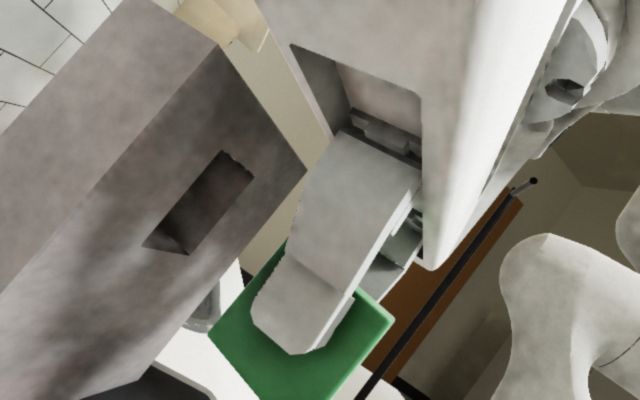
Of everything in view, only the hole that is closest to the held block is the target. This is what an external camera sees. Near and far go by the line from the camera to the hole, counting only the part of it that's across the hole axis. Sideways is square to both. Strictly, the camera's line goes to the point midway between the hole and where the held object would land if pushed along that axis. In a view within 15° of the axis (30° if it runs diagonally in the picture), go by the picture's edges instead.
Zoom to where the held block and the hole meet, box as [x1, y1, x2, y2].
[110, 80, 430, 400]
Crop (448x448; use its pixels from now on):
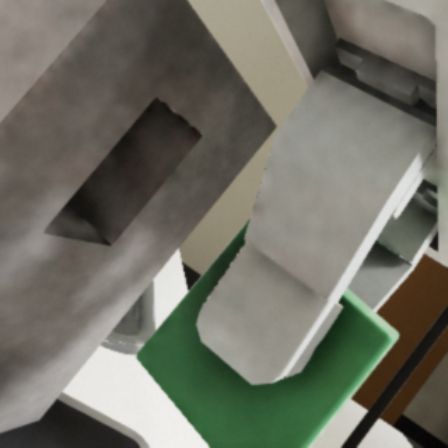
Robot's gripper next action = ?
Swing the held block's tail end 2° toward the top of the picture and 3° to the far side, pivoting on its leading end. Shift the held block 5 mm toward the top of the picture and 6 mm to the near side. Then push it straight in.
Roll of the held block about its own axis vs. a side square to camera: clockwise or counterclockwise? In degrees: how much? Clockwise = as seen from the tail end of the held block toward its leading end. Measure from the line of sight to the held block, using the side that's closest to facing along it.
Counterclockwise, 13°
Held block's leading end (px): (217, 287)
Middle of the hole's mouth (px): (132, 178)
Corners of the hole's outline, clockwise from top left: (157, 95), (203, 134), (111, 246), (41, 233)
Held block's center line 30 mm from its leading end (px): (314, 384)
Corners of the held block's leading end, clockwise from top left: (251, 212), (285, 233), (189, 349), (131, 356)
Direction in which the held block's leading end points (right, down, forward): [-0.72, -0.57, 0.38]
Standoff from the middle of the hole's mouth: 33 mm
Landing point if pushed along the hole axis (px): (125, 202)
